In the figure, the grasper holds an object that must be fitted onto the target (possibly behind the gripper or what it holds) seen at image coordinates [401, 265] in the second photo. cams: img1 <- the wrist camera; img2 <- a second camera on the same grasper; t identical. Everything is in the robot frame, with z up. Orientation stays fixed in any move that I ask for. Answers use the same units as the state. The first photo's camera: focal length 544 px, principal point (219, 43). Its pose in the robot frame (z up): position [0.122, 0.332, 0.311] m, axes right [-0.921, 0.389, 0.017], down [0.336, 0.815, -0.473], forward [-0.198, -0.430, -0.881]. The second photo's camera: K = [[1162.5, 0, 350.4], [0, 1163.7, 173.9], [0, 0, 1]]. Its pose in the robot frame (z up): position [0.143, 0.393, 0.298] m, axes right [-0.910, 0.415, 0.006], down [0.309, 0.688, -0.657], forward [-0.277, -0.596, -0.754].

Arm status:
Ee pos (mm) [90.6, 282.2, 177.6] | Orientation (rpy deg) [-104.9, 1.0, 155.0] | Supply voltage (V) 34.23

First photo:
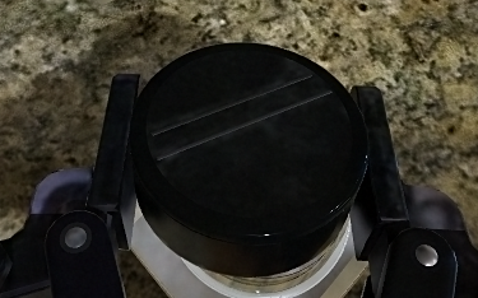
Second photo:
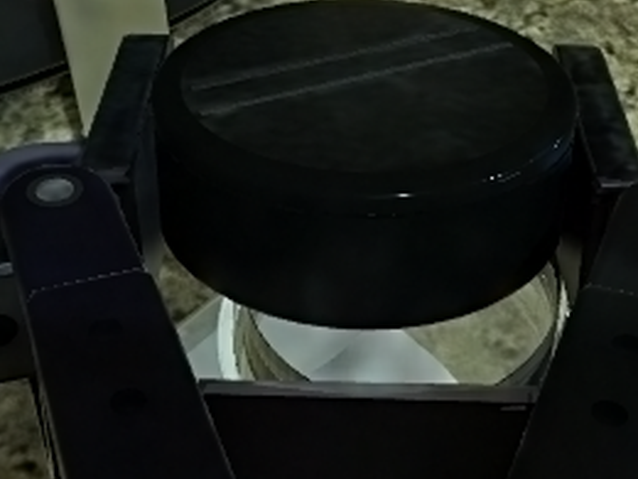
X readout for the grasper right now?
90.6 mm
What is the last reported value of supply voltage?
34.23 V
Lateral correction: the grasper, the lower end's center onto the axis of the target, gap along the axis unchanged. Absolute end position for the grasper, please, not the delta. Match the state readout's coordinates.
[85.5, 285.6, 177.6]
